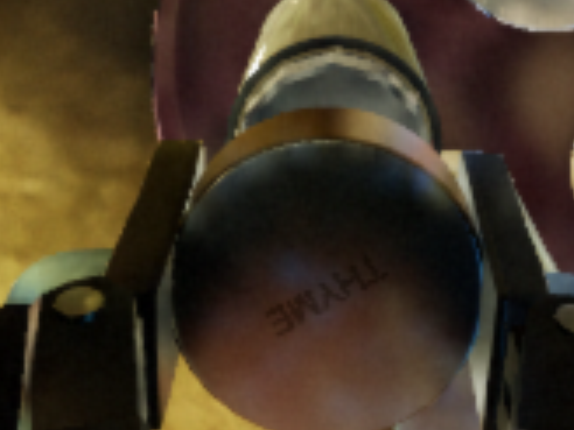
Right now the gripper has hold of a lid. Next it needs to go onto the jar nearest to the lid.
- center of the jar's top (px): (334, 162)
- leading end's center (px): (327, 248)
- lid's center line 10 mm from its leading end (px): (326, 282)
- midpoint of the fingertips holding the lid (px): (328, 194)
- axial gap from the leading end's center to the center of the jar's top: 35.8 mm
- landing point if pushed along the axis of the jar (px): (329, 162)
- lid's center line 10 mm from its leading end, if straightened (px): (327, 280)
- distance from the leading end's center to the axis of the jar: 1.0 mm
